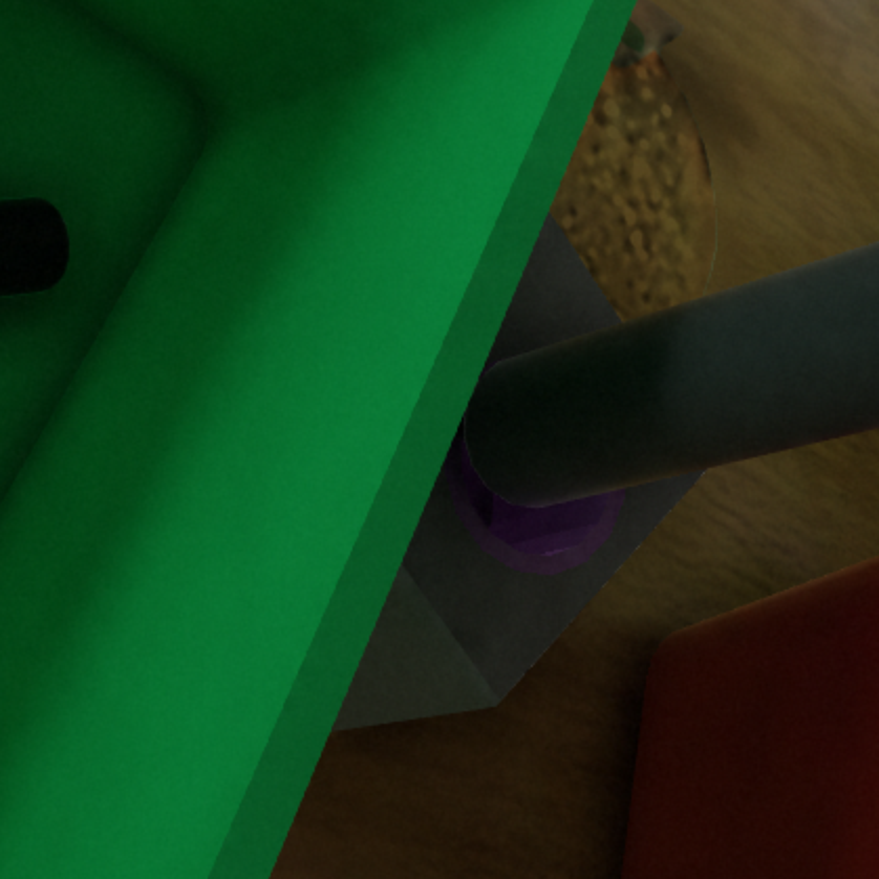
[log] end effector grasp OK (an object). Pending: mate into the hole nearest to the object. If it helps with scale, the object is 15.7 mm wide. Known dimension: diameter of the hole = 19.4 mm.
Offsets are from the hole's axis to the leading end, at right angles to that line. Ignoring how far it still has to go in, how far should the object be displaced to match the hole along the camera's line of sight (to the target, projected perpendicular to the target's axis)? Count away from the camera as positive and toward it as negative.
+3.6 mm
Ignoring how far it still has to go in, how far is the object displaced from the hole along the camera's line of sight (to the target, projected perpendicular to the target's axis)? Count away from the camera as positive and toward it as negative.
-3.6 mm
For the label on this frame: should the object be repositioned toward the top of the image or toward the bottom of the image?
Bottom
